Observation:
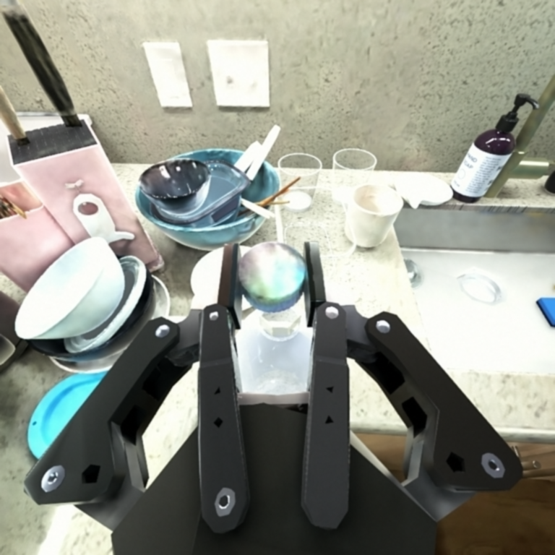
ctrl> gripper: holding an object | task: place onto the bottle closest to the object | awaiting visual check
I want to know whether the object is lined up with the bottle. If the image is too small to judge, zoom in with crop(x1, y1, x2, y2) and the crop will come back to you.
crop(190, 230, 340, 380)
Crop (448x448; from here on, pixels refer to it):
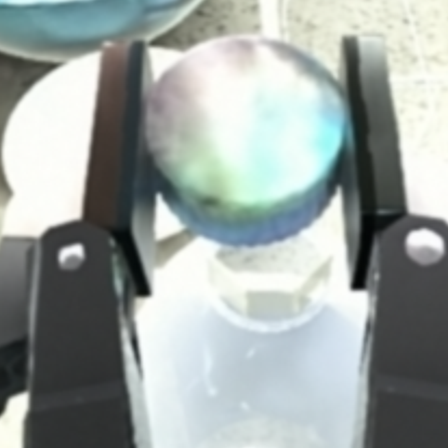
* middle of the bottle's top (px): (268, 233)
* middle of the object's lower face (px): (247, 159)
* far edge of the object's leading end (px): (248, 80)
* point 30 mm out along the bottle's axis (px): (269, 147)
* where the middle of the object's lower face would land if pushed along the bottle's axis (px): (249, 259)
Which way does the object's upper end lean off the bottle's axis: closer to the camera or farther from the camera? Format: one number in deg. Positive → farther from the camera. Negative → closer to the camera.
-9
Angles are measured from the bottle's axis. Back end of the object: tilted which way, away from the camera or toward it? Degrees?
Toward the camera, 9°
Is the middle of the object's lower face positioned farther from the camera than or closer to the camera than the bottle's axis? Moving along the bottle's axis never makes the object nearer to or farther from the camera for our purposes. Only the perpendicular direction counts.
closer
